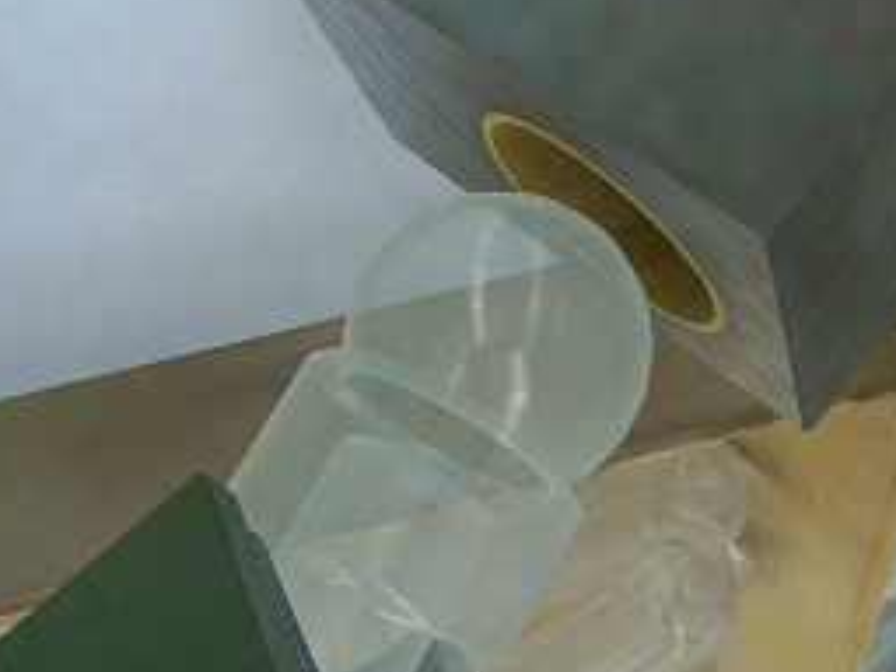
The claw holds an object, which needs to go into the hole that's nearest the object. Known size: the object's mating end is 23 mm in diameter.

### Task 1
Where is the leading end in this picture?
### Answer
(570, 224)
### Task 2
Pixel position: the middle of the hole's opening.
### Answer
(600, 226)
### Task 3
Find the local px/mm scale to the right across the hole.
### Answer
12.3
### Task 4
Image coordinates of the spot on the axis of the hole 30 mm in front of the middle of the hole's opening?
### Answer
(352, 506)
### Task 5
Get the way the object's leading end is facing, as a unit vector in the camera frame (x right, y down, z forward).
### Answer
[0.46, -0.80, 0.37]
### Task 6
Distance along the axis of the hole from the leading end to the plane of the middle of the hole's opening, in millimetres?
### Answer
2.2 mm
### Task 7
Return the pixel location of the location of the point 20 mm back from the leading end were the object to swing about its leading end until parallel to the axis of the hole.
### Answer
(400, 415)
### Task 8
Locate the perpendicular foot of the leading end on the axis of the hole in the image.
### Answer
(583, 246)
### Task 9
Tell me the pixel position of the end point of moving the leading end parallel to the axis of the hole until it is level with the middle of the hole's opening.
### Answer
(589, 203)
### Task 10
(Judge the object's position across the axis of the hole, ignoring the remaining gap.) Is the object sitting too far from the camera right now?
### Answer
No
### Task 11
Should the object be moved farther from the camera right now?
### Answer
Yes
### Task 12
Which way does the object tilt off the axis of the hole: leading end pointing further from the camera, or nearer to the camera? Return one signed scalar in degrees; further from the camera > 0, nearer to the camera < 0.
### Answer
10.4
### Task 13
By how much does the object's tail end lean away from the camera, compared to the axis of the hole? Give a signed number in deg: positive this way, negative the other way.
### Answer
-10.4
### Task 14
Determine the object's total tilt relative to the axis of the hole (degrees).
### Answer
14.8
